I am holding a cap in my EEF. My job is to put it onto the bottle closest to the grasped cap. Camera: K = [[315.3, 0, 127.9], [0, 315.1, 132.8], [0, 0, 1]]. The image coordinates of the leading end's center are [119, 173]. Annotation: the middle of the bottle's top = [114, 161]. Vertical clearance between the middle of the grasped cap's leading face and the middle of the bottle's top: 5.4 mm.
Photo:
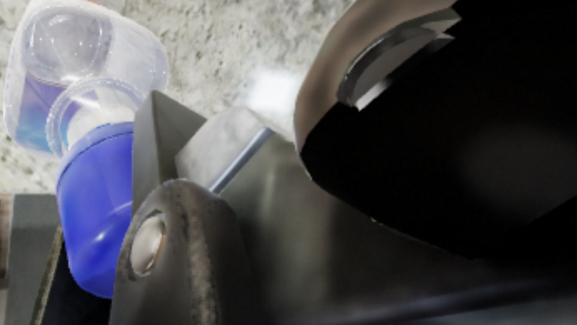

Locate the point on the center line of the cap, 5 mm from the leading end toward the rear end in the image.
[125, 188]

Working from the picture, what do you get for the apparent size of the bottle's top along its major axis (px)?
100

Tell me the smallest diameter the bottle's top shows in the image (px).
83

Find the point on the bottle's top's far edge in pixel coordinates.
[128, 196]

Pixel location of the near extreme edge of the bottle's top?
[98, 119]

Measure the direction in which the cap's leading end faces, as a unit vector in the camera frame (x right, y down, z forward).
[-0.29, -0.58, 0.76]

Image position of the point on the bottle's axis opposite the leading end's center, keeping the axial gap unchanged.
[119, 172]

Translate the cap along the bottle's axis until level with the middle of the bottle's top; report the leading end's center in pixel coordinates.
[114, 162]

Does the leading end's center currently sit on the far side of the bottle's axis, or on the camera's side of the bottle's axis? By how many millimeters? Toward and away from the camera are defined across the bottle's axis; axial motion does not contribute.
0.3 mm to the far side

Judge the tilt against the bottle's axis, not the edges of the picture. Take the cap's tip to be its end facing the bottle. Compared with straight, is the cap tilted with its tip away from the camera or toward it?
It's tilted with its tip toward the camera.

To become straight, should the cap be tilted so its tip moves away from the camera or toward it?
It should be tilted so its tip moves away from the camera.

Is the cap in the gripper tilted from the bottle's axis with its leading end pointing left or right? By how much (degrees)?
0.1 degrees left
